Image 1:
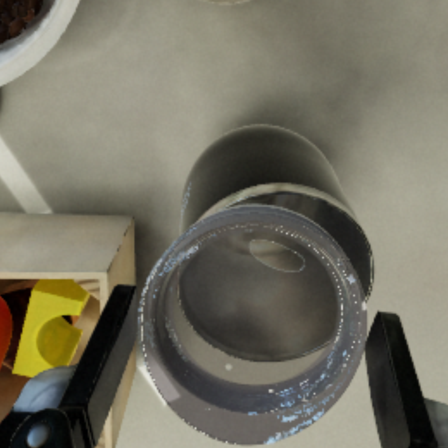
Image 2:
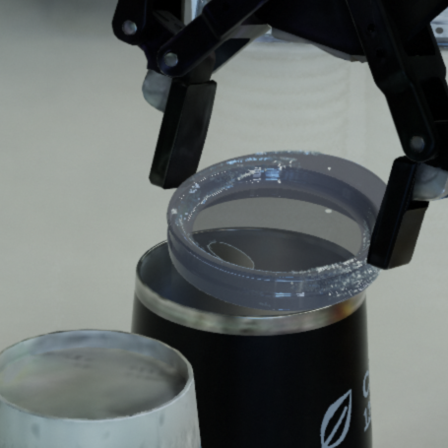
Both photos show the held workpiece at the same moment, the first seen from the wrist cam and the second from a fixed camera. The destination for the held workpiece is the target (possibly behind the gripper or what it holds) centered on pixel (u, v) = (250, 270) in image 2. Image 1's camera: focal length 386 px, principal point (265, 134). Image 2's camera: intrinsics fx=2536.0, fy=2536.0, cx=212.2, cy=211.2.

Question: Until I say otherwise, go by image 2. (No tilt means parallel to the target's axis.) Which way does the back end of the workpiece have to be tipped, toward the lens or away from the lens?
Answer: Away from the lens
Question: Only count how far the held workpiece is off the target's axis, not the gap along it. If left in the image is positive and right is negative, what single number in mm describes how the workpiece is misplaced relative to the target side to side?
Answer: -9 mm
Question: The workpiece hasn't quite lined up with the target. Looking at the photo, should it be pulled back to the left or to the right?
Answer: It should be pulled back to the left.
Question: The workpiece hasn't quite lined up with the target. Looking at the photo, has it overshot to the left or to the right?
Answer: It has overshot to the right.
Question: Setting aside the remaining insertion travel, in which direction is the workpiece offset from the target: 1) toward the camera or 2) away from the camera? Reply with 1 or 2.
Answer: 1
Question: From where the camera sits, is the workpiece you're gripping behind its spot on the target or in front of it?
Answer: In front
